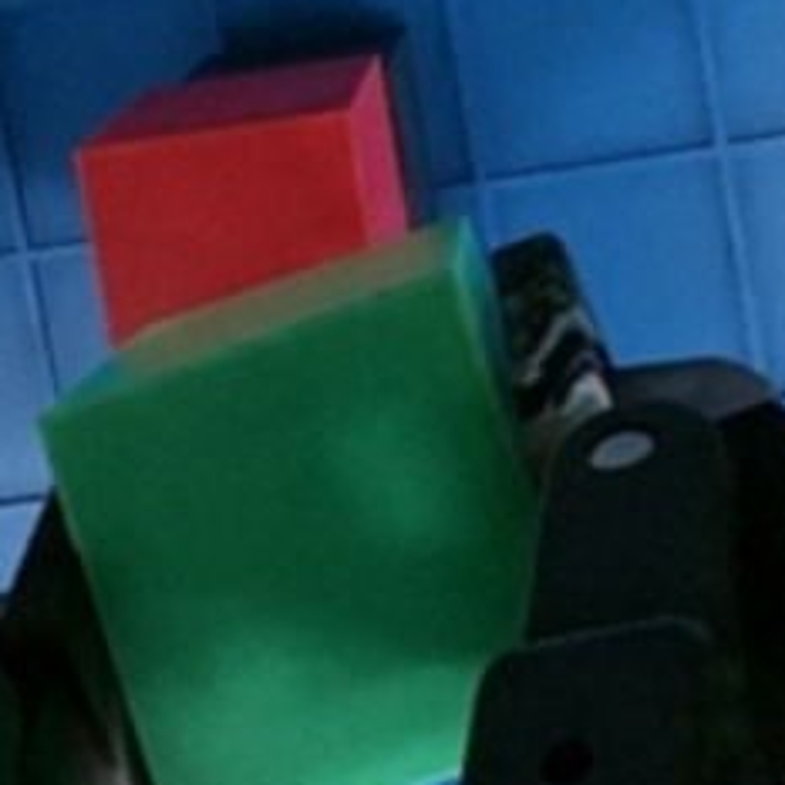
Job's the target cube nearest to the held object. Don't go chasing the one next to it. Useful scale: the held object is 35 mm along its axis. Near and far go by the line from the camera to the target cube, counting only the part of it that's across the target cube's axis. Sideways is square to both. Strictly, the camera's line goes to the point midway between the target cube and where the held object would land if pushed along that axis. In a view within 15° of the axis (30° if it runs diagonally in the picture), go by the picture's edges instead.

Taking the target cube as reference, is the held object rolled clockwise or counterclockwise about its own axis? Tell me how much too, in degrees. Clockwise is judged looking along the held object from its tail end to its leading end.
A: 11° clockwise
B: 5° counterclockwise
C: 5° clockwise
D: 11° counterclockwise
D
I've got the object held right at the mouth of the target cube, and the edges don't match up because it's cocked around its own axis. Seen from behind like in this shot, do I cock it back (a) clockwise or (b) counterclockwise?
a
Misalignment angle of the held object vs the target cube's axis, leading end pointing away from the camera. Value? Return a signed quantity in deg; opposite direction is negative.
10
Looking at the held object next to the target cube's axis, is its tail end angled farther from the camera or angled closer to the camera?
Closer
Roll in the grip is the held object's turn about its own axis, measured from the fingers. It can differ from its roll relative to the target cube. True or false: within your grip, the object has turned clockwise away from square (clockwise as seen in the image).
True
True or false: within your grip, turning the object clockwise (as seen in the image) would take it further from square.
True
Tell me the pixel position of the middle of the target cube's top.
(234, 267)
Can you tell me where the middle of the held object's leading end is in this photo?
(361, 439)
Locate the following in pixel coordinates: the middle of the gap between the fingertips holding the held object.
(339, 397)
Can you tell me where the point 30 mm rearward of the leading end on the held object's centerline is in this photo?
(324, 544)
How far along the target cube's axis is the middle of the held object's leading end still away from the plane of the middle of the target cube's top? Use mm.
32 mm
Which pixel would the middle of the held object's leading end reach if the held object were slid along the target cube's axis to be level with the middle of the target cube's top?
(390, 319)
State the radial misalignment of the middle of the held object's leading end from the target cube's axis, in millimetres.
20 mm
